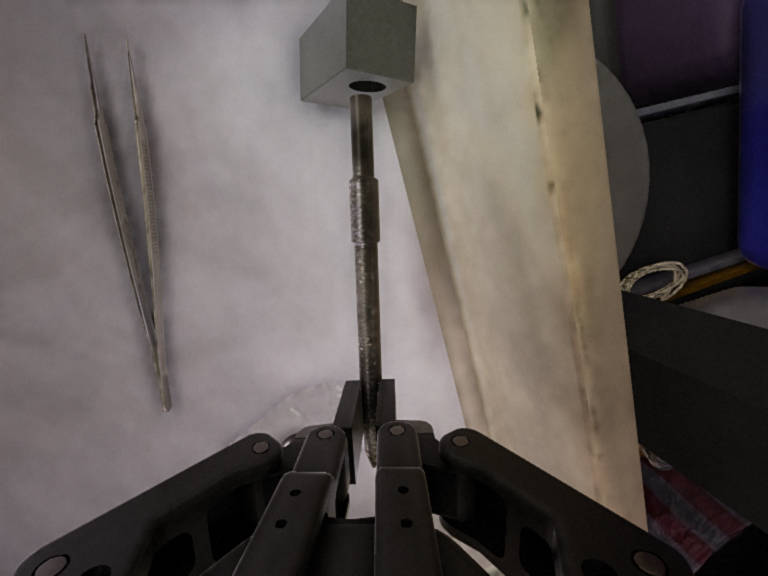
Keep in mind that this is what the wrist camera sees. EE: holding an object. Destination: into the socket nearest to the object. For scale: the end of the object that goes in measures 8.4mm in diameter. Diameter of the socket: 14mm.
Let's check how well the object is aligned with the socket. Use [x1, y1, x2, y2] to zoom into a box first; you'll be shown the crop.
[270, 30, 420, 180]
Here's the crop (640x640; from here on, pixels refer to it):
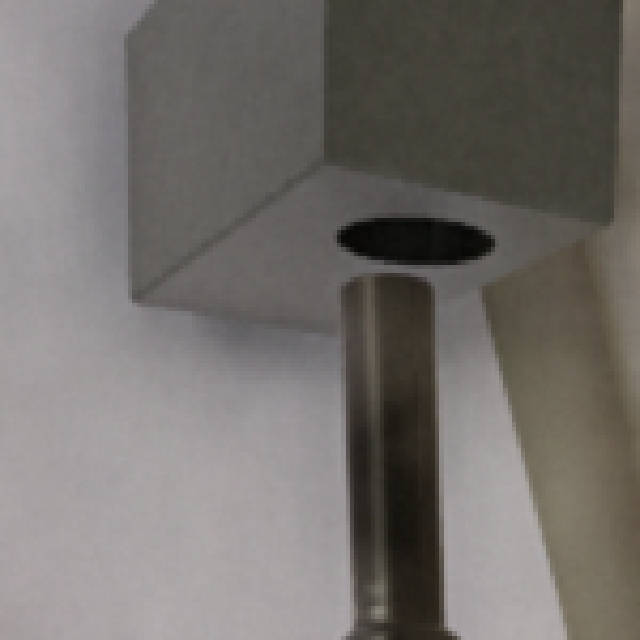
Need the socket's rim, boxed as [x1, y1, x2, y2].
[335, 216, 495, 265]
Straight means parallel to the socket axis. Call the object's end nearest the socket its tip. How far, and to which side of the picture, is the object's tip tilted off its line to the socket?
3° to the left
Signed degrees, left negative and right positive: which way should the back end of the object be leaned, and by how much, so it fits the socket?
-3°
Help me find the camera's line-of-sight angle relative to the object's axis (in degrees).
72 degrees
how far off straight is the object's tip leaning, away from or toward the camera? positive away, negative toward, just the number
+4°
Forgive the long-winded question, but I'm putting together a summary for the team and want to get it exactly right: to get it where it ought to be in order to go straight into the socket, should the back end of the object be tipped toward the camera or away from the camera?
Away
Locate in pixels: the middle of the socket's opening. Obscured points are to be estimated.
[415, 242]
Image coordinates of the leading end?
[386, 288]
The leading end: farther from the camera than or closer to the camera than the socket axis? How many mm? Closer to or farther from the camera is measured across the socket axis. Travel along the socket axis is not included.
closer, 1.4 mm
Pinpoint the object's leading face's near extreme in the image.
[386, 271]
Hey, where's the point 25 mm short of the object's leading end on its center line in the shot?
[397, 584]
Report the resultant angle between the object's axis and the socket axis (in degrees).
5 degrees
